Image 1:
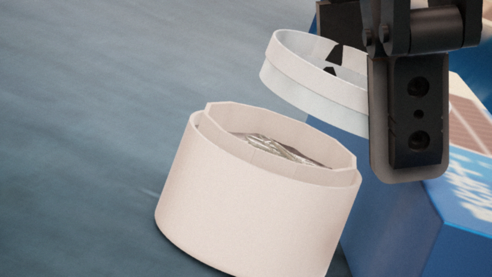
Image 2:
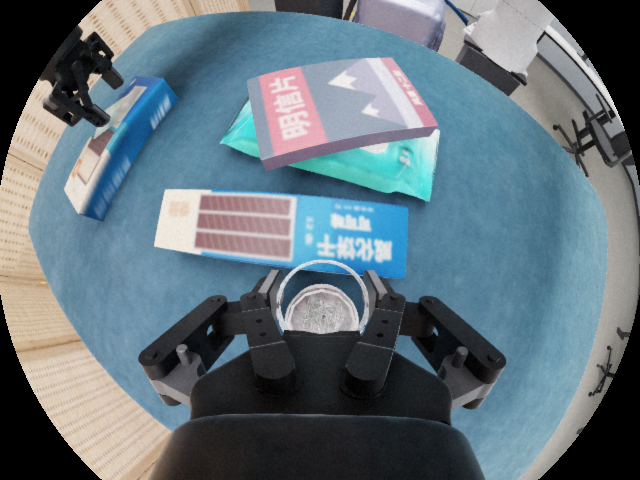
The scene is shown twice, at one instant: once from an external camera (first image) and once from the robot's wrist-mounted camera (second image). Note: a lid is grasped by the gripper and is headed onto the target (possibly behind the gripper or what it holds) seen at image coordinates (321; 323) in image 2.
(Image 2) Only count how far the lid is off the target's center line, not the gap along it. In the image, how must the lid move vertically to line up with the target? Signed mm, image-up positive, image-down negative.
-16.2 mm
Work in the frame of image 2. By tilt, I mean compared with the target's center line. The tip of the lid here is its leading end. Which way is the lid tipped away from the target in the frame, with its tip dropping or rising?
dropping
